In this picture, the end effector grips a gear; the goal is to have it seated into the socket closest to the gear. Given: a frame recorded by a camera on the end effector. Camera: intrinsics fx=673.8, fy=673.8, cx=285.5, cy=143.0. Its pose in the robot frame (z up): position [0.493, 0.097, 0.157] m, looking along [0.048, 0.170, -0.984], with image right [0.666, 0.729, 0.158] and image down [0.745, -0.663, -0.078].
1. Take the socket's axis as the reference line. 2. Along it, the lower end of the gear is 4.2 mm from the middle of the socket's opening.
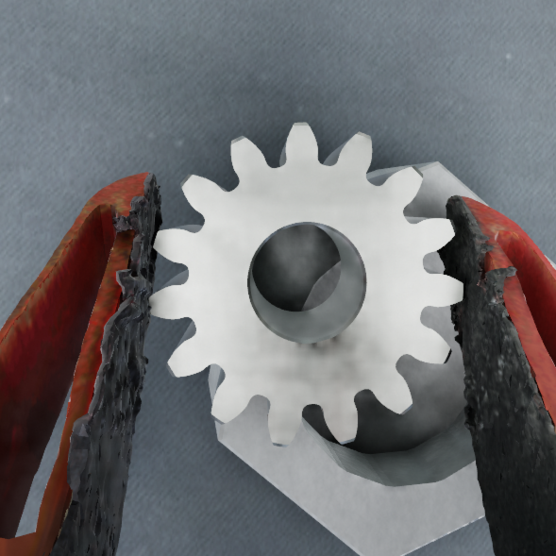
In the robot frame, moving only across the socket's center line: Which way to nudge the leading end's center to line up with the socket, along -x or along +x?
+x
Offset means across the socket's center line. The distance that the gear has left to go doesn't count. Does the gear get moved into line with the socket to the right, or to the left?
right
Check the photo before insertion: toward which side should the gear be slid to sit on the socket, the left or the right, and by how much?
The right, 21 mm
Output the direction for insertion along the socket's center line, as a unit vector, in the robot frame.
[0.00, 0.00, -1.00]
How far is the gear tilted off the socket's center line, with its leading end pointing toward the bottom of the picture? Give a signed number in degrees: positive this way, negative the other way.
1
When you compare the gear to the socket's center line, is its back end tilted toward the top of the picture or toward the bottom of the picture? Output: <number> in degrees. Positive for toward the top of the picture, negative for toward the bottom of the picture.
1
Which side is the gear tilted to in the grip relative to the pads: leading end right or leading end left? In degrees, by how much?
0°
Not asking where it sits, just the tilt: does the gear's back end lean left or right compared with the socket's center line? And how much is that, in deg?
7° left
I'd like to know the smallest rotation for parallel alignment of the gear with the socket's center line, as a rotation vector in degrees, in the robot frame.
[-4, 5, 0]
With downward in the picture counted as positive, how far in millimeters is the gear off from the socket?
-17 mm
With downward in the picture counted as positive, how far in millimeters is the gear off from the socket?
-17 mm
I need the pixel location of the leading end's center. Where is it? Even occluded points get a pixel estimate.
(296, 265)
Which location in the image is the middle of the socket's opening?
(409, 359)
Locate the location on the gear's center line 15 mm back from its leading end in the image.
(302, 274)
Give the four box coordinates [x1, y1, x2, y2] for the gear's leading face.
[171, 140, 420, 393]
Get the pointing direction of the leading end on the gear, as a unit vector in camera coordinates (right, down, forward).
[-0.04, 0.10, 0.99]
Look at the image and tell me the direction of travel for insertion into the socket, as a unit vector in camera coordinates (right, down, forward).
[-0.16, 0.08, 0.98]
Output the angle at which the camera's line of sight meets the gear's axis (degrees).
6
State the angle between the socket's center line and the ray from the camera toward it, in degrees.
23
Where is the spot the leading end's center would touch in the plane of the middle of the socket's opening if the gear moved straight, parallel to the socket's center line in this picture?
(292, 263)
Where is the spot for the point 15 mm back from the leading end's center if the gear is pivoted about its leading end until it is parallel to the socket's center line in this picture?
(314, 276)
